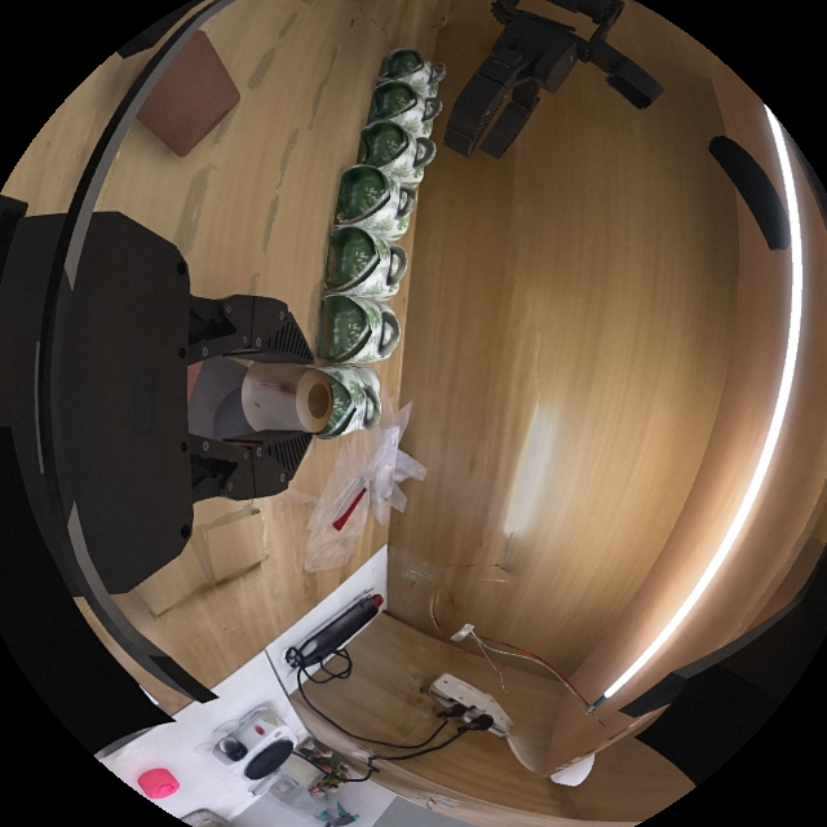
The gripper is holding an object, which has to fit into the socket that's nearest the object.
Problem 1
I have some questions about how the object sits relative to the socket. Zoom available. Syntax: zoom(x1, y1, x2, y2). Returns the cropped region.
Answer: zoom(140, 220, 410, 490)
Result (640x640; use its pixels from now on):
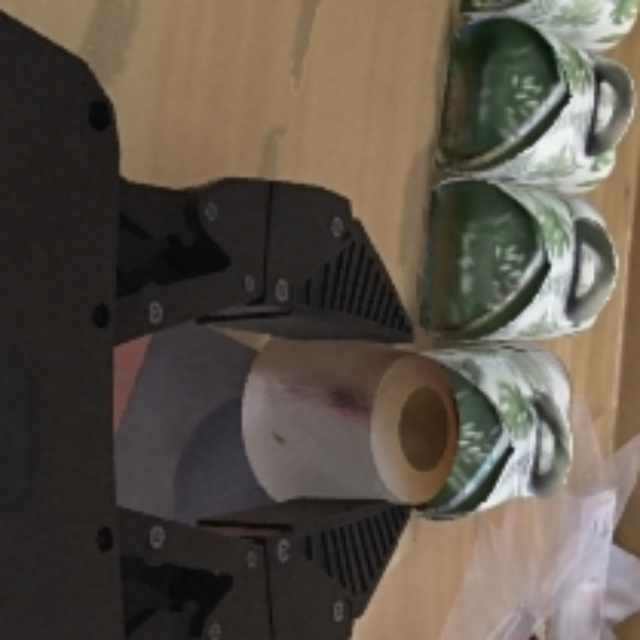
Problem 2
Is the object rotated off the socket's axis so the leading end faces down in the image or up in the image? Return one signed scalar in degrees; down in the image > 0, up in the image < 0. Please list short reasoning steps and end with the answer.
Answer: Leading end at (307, 416)
30 mm back along its center line: (386, 416)
If it were straight, that would be at (374, 438)
The difference has a component of 25.6 px up in the image
At about 3.8 px/mm, that's 25.6 / 3.8 = 6.7 mm
Its tail end leans asin(6.7 / 30) = 13° that way, so its leading end points down in the image
Answer: 13
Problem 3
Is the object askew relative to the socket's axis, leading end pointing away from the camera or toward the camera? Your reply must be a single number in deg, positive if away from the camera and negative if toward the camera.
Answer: -4
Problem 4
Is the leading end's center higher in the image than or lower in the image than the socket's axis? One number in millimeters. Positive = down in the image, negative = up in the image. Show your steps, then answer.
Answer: Leading end at (307, 416), socket at (249, 483)
Gap along the axis ≈ 21.4 mm
Pushed straight in, it lands at (267, 403)
Its miss has a component of 80.3 px up in the image
Scale that way ≈ 3.26 px/mm
Offset = 80.3 / 3.26 = 24.6 mm
Answer: -24.6
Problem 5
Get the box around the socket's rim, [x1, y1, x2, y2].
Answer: [173, 394, 317, 568]
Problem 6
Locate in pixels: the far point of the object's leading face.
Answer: (363, 443)
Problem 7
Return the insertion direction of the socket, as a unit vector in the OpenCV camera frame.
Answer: [-0.87, -0.22, 0.44]
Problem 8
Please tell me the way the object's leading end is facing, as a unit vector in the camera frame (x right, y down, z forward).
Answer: [-0.94, -0.03, 0.33]
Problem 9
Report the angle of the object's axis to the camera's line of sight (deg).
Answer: 45 degrees
